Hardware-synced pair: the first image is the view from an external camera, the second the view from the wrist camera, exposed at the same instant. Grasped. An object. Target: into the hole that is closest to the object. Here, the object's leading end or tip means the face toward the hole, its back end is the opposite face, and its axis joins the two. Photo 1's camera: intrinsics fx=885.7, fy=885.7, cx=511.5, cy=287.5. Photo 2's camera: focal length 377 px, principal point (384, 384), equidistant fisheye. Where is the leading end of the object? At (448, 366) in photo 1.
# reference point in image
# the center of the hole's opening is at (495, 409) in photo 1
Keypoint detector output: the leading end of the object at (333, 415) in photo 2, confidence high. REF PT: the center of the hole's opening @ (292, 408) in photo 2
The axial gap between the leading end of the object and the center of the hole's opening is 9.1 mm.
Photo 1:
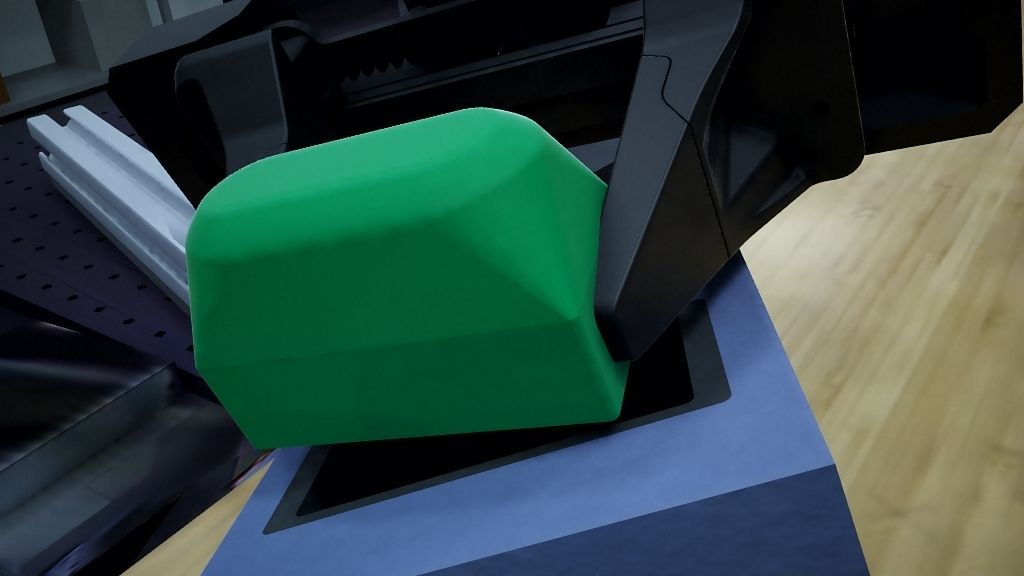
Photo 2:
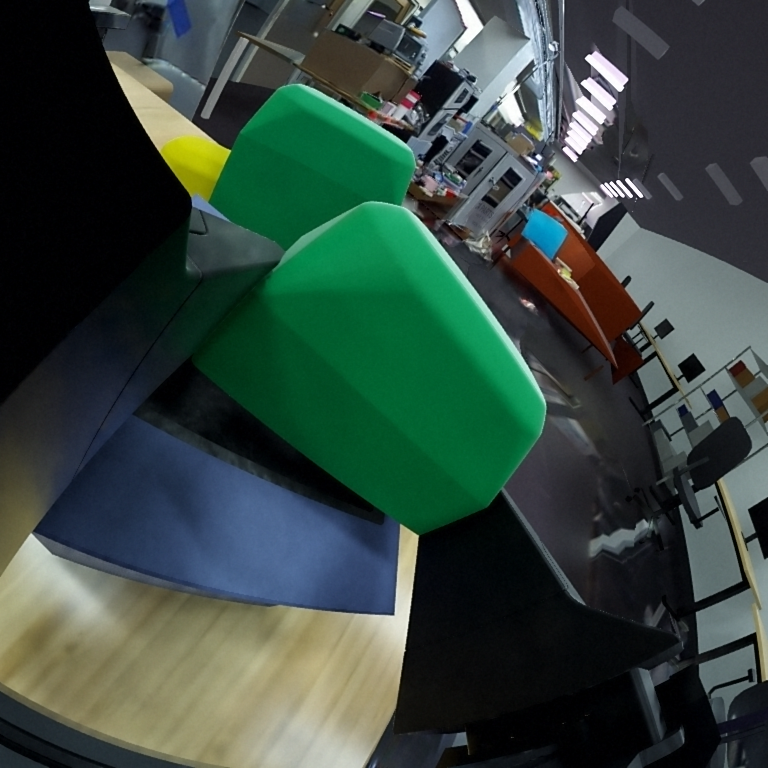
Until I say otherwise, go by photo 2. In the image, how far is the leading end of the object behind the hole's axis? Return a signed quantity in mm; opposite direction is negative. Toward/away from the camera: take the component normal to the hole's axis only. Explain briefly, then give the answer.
Photo 2: leading end at (333, 415), hole at (292, 408)
Photo 1: leading end at (448, 366), hole at (495, 409)
Let g be the gap along the axis, d the offset away from photo 2's camera, and s the offset downward in photo 2
s ≈ 4.7 mm
In photo 2 it looks 8.0 mm out along the axis: 0.69 g + 0.73 d - 0.03 s = 8.0
In photo 1 it looks 9.6 mm out along the axis: 0.91 g - 0.17 d + 0.38 s = 9.6
Solving: g = 9.1 mm, d = 2.6 mm
=> +2.6

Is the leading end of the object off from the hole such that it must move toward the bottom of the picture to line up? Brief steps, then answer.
Leading end at (333, 415), hole at (292, 408)
Gap along the axis ≈ 9.1 mm
Pushed straight in, it lands at (306, 424)
Its miss has a component of 19.9 px toward the bottom of the picture
Scale that way ≈ 4.23 px/mm
Offset = 19.9 / 4.23 = 4.7 mm
=> No

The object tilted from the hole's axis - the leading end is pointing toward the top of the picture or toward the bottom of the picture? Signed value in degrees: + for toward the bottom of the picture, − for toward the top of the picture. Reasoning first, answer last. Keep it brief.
Leading end at (333, 415)
30 mm back along its center line: (444, 342)
If it were straight, that would be at (452, 374)
The difference has a component of 32.4 px toward the top of the picture
At about 5.36 px/mm, that's 32.4 / 5.36 = 6.0 mm
Its back end leans asin(6.0 / 30) = 12° that way, so its leading end points toward the bottom of the picture
=> +12

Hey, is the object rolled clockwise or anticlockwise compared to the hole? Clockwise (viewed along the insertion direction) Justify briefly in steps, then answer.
Across its leading end, its midline runs from (223, 317) to (418, 486)
Matched to the hole, that would run from (211, 340) to (416, 463)
So it's rolled about 14° clockwise
=> Clockwise

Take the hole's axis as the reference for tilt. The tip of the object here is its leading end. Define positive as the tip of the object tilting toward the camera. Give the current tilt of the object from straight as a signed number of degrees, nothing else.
8

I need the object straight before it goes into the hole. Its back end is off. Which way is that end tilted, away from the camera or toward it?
Away from the camera.
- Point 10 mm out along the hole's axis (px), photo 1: (472, 357)
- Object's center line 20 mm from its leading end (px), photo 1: (398, 272)
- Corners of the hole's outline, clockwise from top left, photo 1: (348, 415), (677, 311), (695, 401), (293, 518)
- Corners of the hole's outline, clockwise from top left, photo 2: (203, 278), (381, 410), (372, 513), (142, 404)
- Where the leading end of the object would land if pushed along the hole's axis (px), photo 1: (469, 412)

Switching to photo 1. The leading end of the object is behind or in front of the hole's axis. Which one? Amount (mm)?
Behind, 3.3 mm

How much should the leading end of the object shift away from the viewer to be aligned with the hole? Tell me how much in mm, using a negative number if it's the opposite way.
-3.3
